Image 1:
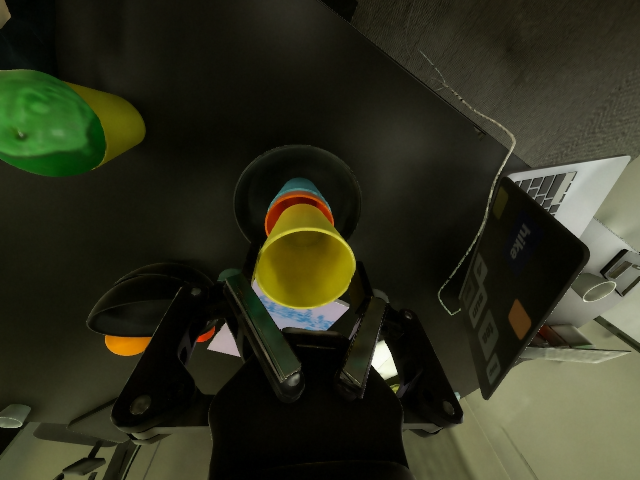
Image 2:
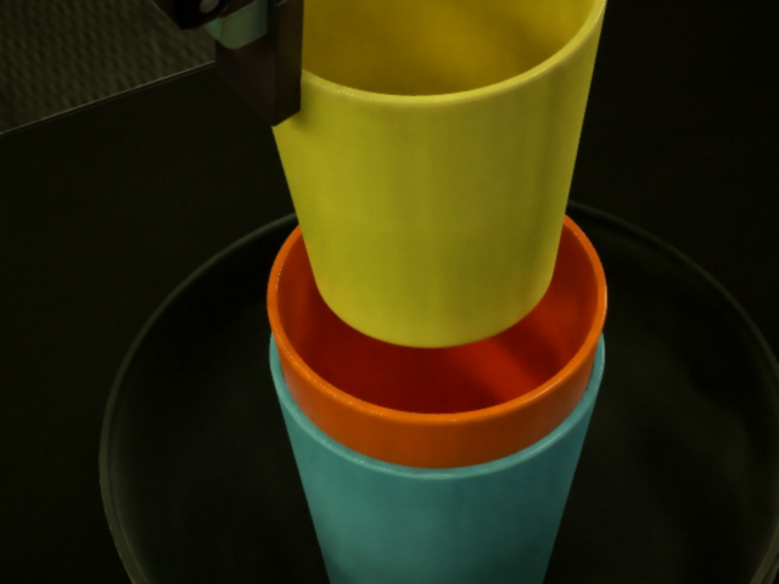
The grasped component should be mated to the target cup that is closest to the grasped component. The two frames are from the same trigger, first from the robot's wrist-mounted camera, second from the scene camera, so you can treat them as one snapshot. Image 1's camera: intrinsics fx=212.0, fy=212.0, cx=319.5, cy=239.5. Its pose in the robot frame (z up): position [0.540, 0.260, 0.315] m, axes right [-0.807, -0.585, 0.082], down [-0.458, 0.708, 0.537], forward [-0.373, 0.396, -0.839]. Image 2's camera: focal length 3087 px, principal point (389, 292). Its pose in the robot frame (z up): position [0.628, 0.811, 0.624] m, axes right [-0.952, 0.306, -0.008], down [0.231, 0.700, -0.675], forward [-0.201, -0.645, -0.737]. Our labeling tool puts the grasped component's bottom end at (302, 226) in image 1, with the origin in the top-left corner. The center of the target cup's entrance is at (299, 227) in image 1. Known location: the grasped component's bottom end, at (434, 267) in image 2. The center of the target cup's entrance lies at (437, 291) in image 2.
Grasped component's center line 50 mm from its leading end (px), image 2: (427, 101)
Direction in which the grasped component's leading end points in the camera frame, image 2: [0.04, 0.72, 0.70]
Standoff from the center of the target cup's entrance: 4 mm
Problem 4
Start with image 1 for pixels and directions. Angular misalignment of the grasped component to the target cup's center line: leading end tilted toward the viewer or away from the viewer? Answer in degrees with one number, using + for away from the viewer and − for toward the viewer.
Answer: 3.5
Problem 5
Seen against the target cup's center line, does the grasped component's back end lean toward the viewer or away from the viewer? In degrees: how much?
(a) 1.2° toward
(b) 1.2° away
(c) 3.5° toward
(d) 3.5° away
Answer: c
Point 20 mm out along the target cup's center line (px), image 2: (437, 231)
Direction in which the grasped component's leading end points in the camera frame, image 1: [-0.11, -0.48, 0.87]
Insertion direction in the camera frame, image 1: [-0.08, -0.54, 0.84]
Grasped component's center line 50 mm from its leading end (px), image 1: (304, 250)
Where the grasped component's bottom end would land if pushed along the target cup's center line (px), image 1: (302, 225)
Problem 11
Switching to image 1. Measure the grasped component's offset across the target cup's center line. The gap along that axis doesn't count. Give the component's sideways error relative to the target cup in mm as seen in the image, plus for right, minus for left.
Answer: +3 mm
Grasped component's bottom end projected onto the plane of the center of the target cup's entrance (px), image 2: (434, 278)
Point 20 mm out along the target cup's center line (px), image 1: (299, 236)
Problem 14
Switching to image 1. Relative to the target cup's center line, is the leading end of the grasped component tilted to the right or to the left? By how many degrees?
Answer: Left, 1.4°
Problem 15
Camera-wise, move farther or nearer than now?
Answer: Farther
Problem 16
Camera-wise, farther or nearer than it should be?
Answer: Nearer
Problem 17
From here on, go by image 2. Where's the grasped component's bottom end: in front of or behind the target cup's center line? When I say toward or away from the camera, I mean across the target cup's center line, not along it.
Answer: Behind
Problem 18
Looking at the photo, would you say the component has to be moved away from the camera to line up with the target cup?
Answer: No
